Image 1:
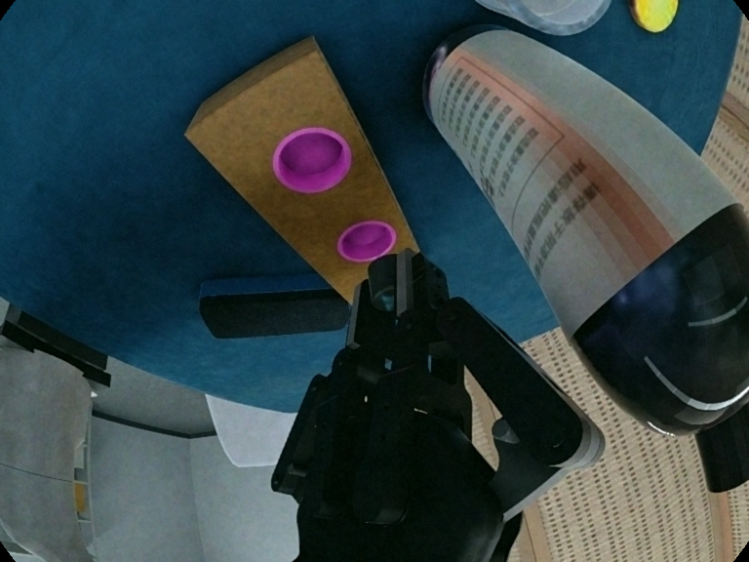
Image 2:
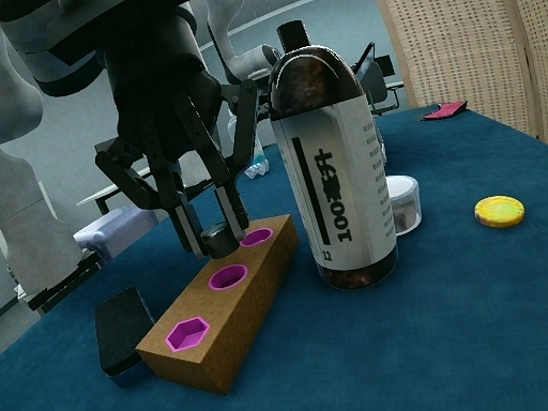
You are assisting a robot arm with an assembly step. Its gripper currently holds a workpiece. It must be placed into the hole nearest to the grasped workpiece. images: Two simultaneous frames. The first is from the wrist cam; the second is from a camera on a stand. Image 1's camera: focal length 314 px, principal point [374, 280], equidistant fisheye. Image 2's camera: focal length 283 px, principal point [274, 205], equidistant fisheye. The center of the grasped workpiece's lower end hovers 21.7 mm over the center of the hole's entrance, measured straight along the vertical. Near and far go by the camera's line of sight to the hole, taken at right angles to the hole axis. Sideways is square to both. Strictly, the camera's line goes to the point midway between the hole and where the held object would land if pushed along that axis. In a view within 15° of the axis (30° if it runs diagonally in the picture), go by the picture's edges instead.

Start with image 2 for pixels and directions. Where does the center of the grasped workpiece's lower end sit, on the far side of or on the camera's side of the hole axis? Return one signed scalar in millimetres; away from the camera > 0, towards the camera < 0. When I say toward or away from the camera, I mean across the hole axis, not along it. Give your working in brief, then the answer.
Image 2: leading end at [225, 250], hole at [227, 276]
Image 1: leading end at [390, 268], hole at [367, 242]
Let g be the gap along the axis, d the offset away from image 2's camera, and s the offset to the right in image 2
s ≈ 6.5 mm
In image 2 it looks 17.0 mm out along the axis: 0.88 g + 0.47 d - 0.01 s = 17.0
In image 1 it looks 14.9 mm out along the axis: 0.76 g - 0.4 d - 0.51 s = 14.9
Solving: g = 21.7 mm, d = -4.3 mm
So: -4.3

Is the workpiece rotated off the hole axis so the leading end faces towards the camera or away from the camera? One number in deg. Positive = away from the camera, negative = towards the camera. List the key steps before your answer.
If it were straight, the workpiece would be seen about 67° from end-on
It's seen about 71° from end-on
Its rear end leans 71 - 67 = 4° away from the camera, so its leading end points towards the camera
So: -4

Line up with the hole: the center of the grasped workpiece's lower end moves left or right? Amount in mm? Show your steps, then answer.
Leading end at [225, 250], hole at [227, 276]
Gap along the axis ≈ 21.7 mm
Pushed straight in, it lands at [236, 275]
Its miss has a component of 8.8 px right
Scale that way ≈ 1.35 px/mm
Offset = 8.8 / 1.35 = 6.5 mm
So: Left, 6.5 mm
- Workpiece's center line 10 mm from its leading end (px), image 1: [393, 285]
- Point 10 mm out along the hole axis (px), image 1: [370, 256]
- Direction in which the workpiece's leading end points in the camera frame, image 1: [-0.13, -0.82, 0.56]
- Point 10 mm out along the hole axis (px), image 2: [222, 265]
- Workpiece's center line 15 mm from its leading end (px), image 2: [216, 232]
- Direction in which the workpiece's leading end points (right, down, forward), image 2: [0.38, 0.89, 0.26]
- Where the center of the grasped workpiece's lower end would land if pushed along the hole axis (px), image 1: [380, 236]
